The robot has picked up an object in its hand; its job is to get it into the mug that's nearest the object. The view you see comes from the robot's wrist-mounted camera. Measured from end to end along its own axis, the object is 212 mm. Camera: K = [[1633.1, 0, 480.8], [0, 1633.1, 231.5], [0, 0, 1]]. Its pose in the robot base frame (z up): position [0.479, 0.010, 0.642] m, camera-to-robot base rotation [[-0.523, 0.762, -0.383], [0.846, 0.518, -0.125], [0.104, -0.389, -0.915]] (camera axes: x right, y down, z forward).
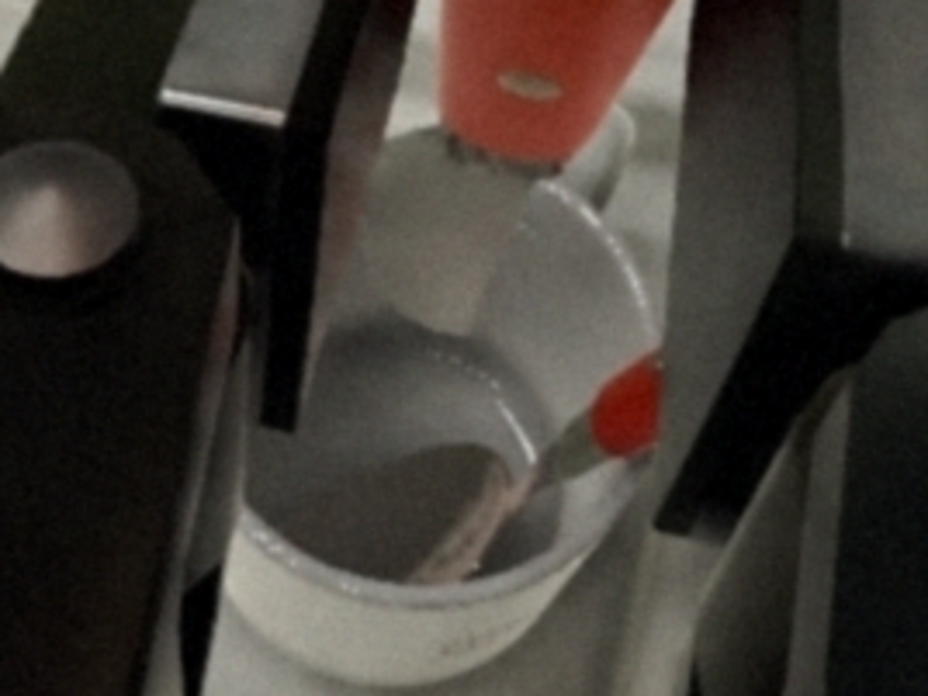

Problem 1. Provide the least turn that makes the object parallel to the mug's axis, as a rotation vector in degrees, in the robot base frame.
[4, -10, 0]
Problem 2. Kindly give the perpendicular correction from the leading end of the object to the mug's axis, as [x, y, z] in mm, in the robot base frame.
[0.8, -0.2, 0.0]
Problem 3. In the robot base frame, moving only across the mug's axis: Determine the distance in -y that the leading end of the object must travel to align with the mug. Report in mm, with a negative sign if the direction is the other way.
0.2
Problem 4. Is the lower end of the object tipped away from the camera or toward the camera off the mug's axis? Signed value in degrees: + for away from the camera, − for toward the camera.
11
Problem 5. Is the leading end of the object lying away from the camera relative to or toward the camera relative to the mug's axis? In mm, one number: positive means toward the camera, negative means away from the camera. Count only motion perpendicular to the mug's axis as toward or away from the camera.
-0.7
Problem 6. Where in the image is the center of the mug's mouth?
[424, 356]
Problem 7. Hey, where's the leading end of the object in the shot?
[434, 326]
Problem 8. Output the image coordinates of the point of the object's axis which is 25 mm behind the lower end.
[442, 298]
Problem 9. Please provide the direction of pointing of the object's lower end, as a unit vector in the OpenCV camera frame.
[-0.07, 0.22, 0.97]
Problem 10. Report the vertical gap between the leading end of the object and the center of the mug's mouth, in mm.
12.8
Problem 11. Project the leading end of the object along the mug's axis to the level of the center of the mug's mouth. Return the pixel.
[428, 353]
